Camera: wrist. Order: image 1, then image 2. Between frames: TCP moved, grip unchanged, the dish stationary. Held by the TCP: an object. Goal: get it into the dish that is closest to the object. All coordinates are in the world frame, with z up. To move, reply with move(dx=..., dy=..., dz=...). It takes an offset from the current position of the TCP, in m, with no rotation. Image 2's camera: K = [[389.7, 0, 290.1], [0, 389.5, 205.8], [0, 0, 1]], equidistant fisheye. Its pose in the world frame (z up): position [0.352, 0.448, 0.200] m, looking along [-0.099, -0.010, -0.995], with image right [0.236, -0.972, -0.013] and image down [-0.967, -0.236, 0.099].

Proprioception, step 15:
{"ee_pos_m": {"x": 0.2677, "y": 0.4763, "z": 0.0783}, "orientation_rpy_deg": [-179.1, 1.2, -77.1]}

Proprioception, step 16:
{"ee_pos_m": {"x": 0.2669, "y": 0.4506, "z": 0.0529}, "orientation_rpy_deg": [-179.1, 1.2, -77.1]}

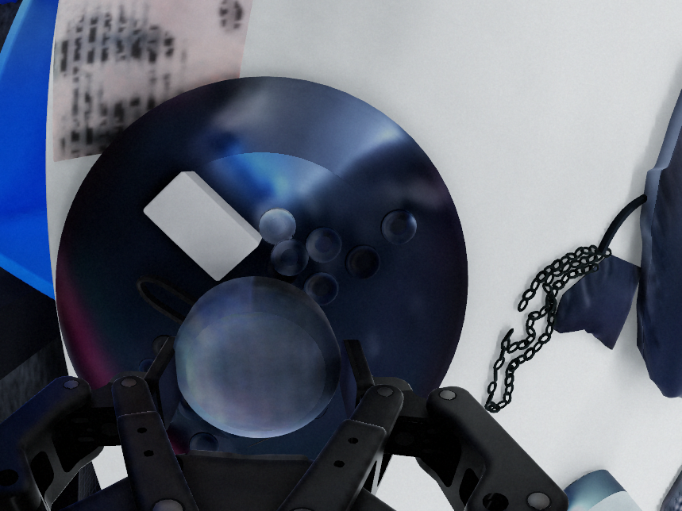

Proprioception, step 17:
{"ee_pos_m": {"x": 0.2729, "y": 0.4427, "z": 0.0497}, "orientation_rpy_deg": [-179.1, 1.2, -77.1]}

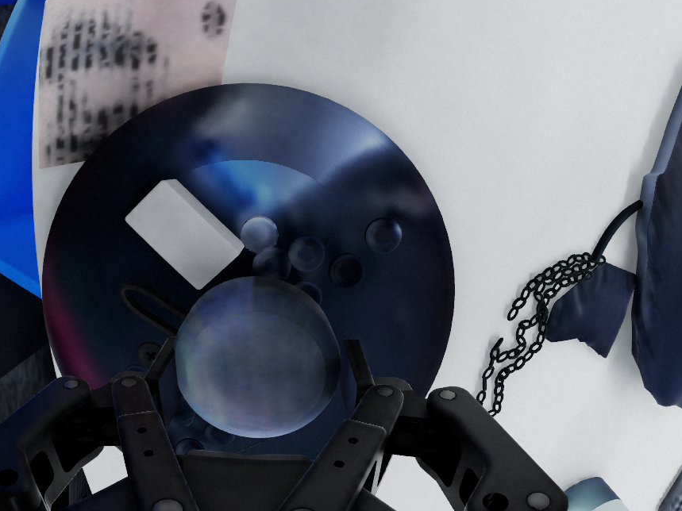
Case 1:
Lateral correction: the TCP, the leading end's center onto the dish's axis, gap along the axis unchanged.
move(dx=-0.0137, dy=0.0127, dz=0.0000)
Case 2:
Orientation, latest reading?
[-179.1, 1.2, -77.1]
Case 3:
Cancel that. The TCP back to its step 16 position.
move(dx=-0.0060, dy=0.0079, dz=0.0032)
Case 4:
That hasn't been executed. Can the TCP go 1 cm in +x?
move(dx=0.0100, dy=0.0000, dz=0.0000)
